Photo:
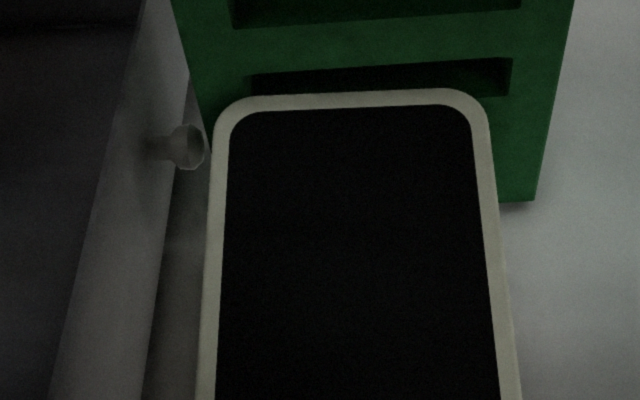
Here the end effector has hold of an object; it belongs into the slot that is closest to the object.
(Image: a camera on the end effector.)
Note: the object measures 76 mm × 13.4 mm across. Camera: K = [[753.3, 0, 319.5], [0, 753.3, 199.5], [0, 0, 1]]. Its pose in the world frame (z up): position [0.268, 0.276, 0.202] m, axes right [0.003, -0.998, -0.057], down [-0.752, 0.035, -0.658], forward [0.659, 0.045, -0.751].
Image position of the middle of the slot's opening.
[377, 85]
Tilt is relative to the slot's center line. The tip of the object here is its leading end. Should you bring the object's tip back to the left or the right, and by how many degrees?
The left, 2°
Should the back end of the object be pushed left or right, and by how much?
Right, 2°
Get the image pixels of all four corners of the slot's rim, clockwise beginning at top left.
[241, 74], [513, 55], [508, 96], [249, 113]
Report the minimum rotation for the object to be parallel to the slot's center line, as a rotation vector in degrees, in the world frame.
[0, 15, 1]
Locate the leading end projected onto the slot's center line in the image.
[378, 98]
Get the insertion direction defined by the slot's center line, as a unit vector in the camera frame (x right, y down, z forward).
[-0.01, -0.75, 0.66]
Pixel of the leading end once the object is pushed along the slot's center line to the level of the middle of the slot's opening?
[348, 91]
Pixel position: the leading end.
[348, 103]
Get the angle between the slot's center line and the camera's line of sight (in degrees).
40
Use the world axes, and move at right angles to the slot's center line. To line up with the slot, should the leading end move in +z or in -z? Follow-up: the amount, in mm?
1.5 mm +z
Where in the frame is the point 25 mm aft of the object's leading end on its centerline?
[350, 179]
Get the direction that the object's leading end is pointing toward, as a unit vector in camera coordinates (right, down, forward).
[0.00, -0.90, 0.45]
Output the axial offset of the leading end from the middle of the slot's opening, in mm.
5.5
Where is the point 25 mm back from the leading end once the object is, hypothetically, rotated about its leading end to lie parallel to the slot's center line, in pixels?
[352, 165]
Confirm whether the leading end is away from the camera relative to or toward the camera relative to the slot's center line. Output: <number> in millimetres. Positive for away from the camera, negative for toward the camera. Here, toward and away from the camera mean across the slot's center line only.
+1.2
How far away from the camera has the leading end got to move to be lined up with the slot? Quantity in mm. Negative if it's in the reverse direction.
-1.2
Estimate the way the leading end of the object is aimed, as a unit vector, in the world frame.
[0.97, -0.01, 0.25]
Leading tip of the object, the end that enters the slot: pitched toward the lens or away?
Toward the lens
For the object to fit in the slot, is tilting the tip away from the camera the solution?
Yes
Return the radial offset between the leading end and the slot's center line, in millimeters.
8.6
